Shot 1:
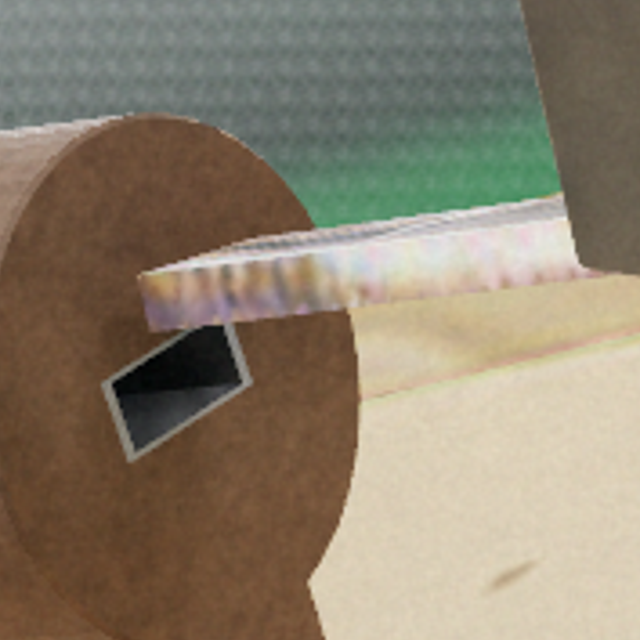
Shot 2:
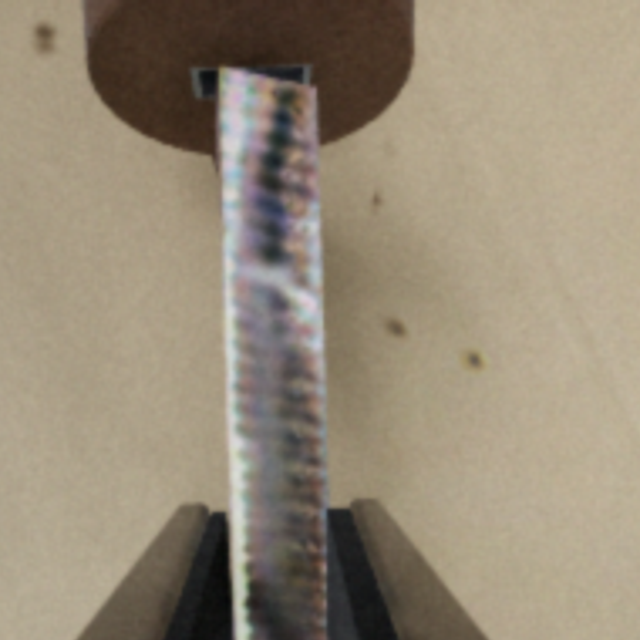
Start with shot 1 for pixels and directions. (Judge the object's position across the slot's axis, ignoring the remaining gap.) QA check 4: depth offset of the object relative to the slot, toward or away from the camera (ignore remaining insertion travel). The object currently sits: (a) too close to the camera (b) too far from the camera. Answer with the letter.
a
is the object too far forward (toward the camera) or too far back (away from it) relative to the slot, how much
too far forward, 0.8 mm
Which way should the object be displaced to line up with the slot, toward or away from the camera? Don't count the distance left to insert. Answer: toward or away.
away
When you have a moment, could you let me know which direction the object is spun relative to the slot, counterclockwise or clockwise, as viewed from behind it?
Clockwise
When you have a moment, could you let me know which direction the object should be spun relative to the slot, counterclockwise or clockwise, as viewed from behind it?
Counterclockwise
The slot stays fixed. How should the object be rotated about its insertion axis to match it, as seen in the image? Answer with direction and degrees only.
counterclockwise 10 degrees
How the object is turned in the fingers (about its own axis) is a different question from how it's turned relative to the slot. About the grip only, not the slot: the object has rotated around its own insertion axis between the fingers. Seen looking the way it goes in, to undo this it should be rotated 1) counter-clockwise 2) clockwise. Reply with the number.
1
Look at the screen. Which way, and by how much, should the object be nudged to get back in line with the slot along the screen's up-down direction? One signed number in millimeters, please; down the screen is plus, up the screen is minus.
+7.4 mm
